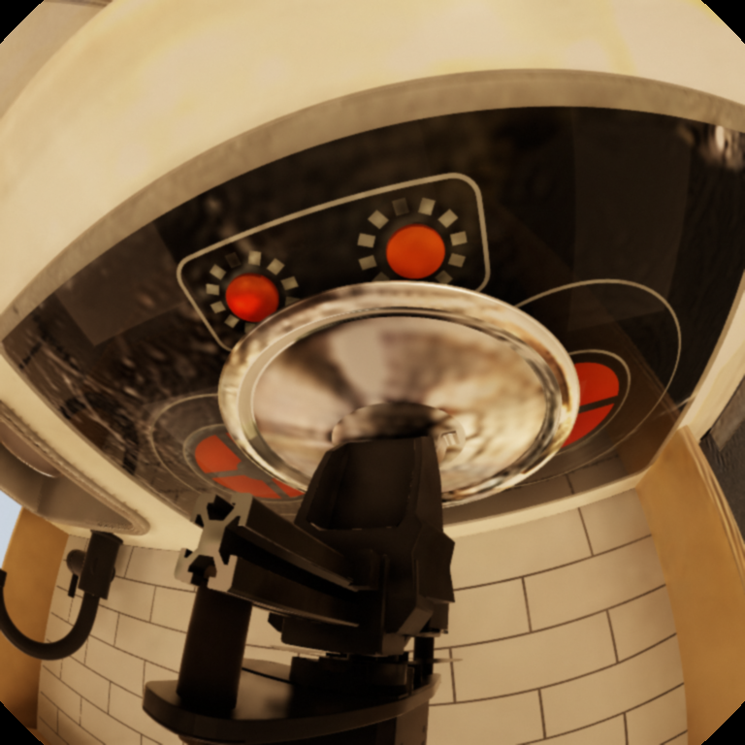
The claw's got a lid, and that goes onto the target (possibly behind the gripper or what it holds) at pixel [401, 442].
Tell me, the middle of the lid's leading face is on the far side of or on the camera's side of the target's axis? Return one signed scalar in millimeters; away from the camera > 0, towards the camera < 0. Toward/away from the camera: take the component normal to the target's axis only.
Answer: -18.4
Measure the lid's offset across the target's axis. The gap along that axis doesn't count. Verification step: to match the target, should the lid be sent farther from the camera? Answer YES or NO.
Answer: YES
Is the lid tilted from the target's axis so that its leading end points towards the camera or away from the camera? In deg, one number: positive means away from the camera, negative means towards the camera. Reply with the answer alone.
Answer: -1
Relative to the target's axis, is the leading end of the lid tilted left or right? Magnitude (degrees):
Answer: right, 5 degrees
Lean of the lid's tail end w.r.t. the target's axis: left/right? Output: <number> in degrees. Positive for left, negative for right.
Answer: +5
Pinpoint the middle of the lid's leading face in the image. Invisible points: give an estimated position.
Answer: (399, 434)
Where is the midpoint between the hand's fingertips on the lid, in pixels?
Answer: (386, 449)
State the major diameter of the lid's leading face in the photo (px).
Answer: 306 px
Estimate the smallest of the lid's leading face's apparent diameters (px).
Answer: 190 px
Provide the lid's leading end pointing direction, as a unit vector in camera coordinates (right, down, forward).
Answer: [0.06, -0.71, 0.70]
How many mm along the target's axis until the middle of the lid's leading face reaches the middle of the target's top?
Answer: 9.4 mm
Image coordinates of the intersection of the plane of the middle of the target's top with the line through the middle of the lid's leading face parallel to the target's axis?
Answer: (396, 408)
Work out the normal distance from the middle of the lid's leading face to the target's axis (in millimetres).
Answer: 18.4 mm
